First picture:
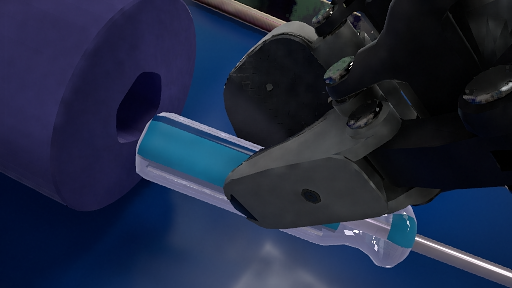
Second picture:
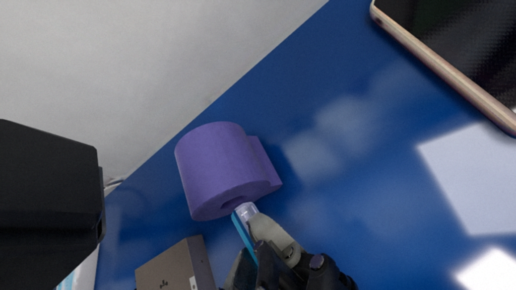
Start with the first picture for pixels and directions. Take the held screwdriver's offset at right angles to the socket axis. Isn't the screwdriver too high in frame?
No

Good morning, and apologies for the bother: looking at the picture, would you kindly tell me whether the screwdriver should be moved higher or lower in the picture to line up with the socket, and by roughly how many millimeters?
Higher, by 8.7 mm

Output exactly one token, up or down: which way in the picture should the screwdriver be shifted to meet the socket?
up

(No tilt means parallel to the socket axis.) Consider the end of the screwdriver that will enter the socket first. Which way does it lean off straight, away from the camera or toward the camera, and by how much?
Toward the camera, 8°

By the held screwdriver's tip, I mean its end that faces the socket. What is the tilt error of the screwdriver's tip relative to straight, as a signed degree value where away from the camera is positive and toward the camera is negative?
-8°

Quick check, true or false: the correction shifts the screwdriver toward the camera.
True

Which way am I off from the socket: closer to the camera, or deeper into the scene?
Deeper into the scene.

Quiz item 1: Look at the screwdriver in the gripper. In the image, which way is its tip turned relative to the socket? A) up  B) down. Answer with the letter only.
B

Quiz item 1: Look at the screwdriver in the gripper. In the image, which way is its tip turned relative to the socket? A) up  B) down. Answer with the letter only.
B

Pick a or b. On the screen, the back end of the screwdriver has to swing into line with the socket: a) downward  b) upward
a
